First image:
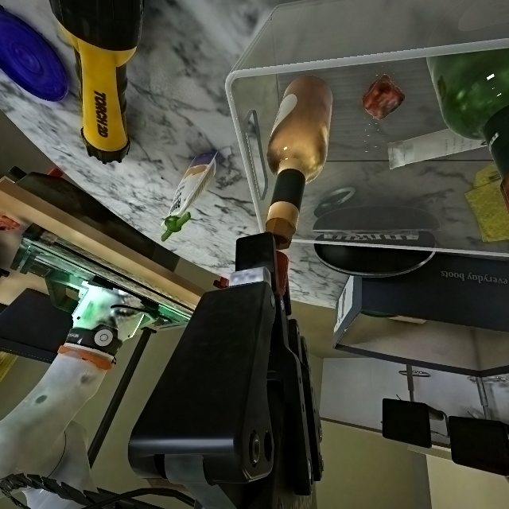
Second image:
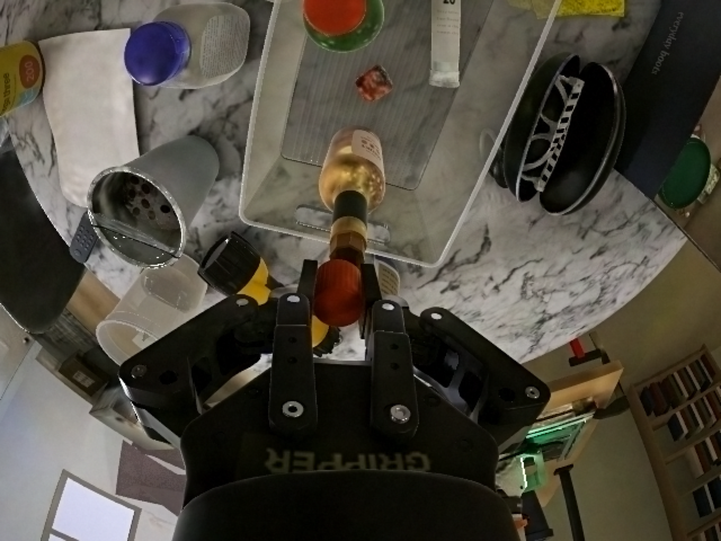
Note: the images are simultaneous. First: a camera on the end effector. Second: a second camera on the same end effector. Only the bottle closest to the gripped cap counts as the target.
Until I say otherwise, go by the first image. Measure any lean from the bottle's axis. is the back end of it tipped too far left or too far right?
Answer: right

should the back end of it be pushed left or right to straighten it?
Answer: left

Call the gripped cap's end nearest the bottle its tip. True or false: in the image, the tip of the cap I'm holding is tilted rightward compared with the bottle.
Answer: False

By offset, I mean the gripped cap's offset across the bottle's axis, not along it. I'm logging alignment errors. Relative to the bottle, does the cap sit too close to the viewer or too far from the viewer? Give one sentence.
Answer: It sits too close to the viewer.

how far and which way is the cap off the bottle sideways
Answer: 1.8 mm left

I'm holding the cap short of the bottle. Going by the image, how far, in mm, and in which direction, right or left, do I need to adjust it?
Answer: 1.8 mm, right

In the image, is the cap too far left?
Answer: Yes
